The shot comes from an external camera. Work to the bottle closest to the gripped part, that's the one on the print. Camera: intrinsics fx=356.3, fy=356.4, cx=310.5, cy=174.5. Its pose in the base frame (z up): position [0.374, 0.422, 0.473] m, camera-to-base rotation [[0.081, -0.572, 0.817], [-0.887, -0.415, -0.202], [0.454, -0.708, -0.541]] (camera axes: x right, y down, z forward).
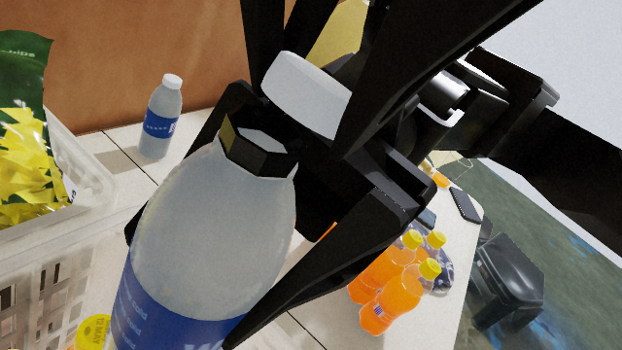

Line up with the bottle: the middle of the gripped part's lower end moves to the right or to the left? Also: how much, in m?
0.0066 m left
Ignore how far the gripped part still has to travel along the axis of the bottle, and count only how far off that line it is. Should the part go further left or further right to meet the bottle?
left
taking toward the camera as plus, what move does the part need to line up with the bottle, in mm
+8.2 mm
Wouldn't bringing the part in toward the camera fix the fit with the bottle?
Yes
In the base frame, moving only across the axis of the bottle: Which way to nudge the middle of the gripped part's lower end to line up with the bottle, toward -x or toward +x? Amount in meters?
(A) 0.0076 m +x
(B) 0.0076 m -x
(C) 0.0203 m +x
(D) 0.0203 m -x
B
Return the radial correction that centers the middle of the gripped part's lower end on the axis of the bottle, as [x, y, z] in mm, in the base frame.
[-7.6, 7.3, 0.0]
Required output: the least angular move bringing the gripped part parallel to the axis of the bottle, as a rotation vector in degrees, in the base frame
[-6, -12, 0]
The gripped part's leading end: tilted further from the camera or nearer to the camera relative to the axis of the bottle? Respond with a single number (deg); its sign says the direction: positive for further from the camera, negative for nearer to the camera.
-13
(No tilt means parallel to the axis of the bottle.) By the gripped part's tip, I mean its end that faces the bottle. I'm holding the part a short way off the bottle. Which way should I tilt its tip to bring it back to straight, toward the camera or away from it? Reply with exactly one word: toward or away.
away
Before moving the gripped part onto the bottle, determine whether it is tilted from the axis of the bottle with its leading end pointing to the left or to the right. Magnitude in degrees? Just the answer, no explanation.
5° left
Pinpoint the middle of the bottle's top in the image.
(269, 128)
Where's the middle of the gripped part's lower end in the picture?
(303, 111)
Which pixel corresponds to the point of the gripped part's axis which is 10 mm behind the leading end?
(322, 83)
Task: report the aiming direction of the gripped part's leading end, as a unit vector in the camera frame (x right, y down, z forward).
[-0.55, 0.77, 0.33]
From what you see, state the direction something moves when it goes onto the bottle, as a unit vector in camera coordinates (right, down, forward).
[-0.45, 0.71, 0.54]
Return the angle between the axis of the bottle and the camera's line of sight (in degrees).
60
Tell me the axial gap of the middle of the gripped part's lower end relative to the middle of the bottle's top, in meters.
0.0062
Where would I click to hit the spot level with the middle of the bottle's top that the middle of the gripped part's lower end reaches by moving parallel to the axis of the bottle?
(295, 127)
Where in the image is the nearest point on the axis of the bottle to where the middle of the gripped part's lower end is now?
(277, 111)
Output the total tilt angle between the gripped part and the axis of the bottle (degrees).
14
